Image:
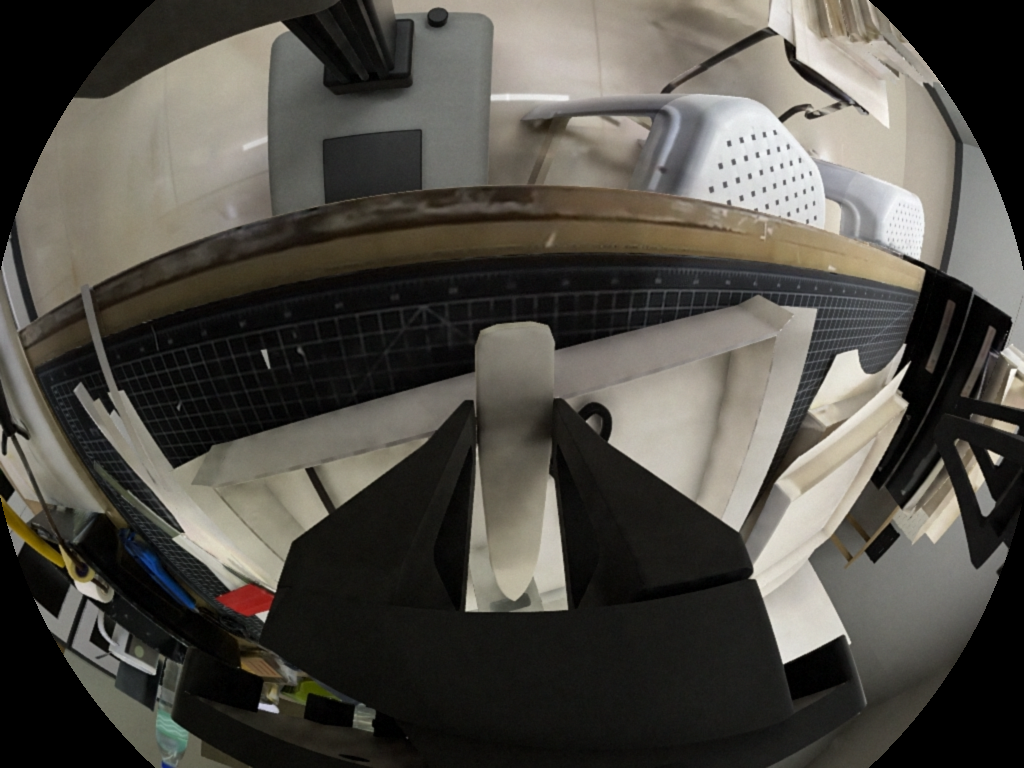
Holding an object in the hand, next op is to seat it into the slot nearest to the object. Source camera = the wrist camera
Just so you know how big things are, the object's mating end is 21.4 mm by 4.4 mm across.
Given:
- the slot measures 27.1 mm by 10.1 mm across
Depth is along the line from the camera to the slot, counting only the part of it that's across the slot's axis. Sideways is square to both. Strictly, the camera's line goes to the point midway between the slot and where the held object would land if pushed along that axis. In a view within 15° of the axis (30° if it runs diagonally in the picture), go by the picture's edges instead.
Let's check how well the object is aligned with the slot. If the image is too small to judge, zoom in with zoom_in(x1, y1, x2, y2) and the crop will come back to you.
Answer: zoom_in(440, 520, 570, 650)
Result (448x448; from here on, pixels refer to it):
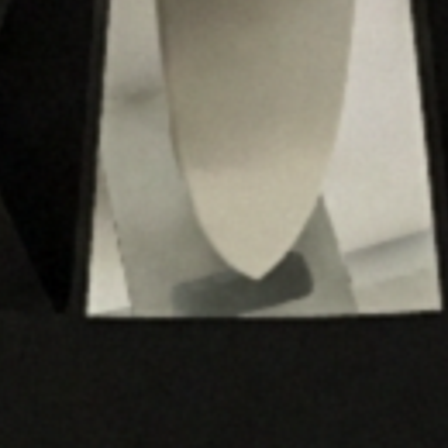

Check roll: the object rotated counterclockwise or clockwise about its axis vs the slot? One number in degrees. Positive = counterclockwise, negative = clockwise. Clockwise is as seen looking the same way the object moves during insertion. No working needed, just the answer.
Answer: -2.8

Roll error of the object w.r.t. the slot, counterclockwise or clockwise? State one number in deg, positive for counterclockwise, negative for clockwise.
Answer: -2.8

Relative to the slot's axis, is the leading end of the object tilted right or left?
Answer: left

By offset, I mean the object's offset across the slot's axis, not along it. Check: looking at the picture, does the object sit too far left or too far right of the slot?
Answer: Too far right

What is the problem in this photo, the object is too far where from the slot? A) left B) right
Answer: B

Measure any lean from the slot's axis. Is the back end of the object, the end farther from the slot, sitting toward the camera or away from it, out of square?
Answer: Toward the camera

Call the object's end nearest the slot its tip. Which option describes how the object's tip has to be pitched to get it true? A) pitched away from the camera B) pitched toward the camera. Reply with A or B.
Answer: B
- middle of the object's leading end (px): [254, 271]
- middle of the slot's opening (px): [241, 290]
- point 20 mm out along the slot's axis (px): [220, 252]
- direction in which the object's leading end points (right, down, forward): [0.00, 0.82, 0.57]
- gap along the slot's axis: 7.8 mm
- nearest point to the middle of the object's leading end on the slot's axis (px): [233, 276]
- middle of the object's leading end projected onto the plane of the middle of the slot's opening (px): [261, 285]
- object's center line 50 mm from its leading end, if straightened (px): [198, 154]
